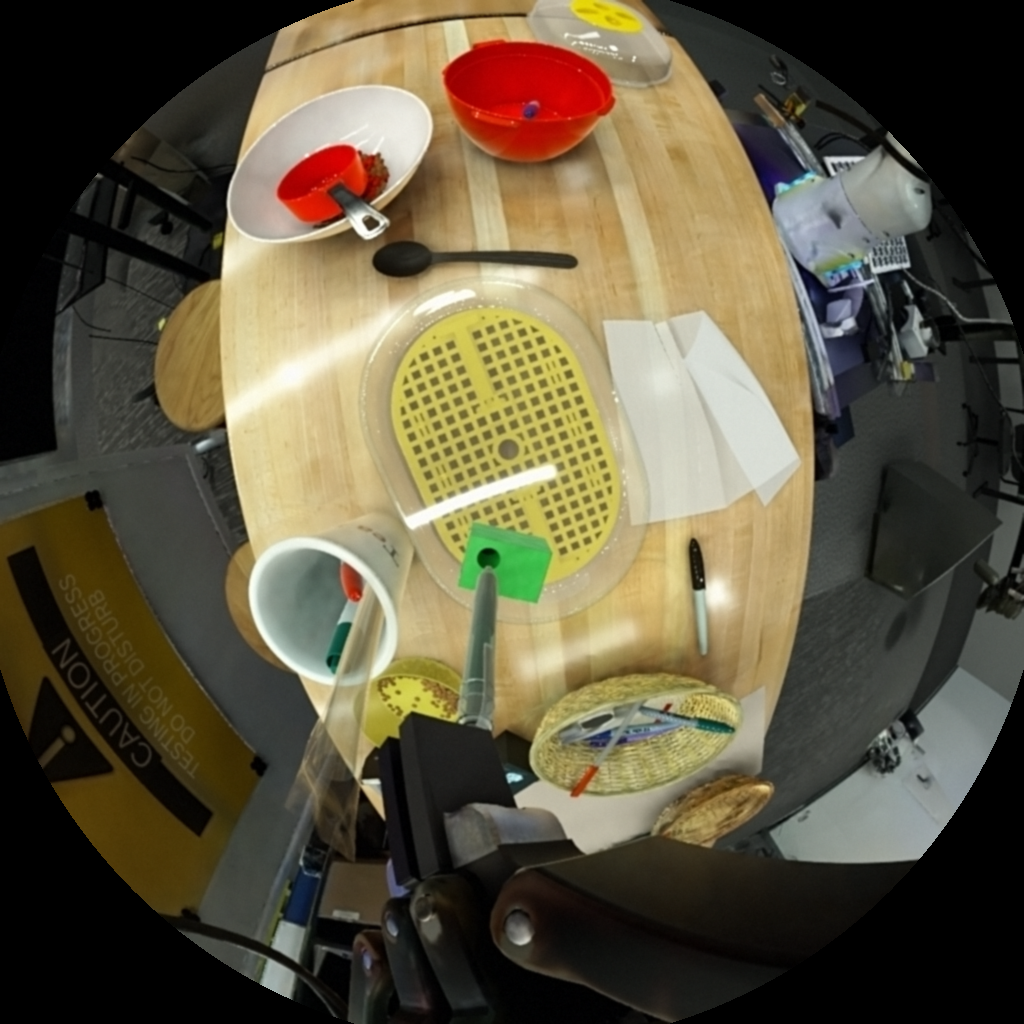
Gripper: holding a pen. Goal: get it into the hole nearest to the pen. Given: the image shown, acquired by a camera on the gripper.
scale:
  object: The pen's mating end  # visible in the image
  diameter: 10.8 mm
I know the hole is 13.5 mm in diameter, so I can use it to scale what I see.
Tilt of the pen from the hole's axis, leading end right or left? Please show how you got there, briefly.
Leading end at [488, 567]
50 mm back along its center line: [484, 609]
If it were straight, that would be at [488, 609]
The difference has a component of 3.6 px left
At about 2.29 px/mm, that's 3.6 / 2.29 = 1.6 mm
Its back end leans asin(1.6 / 50) = 2° that way, so its leading end points right
=> right
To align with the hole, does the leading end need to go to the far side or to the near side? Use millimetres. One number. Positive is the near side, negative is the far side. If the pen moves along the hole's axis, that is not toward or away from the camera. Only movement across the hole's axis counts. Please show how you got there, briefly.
Leading end at [488, 567], hole at [488, 558]
Gap along the axis ≈ 2.4 mm
Pushed straight in, it lands at [488, 566]
Its miss has a component of 7.5 px to the far side
Scale that way ≈ 1.64 px/mm
Offset = 7.5 / 1.64 = 4.6 mm
=> 4.6
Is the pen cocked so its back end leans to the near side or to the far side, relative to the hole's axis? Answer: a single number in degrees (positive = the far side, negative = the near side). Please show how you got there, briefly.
If it were straight, the pen would be seen about 21° from end-on
It's seen about 22° from end-on
Its back end leans 22 - 21 = 1° to the far side, so its leading end points to the near side
=> 1
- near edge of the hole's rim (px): [488, 547]
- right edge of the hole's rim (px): [500, 559]
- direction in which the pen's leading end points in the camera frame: [-0.03, -0.22, 0.97]
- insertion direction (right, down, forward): [-0.06, -0.22, 0.97]
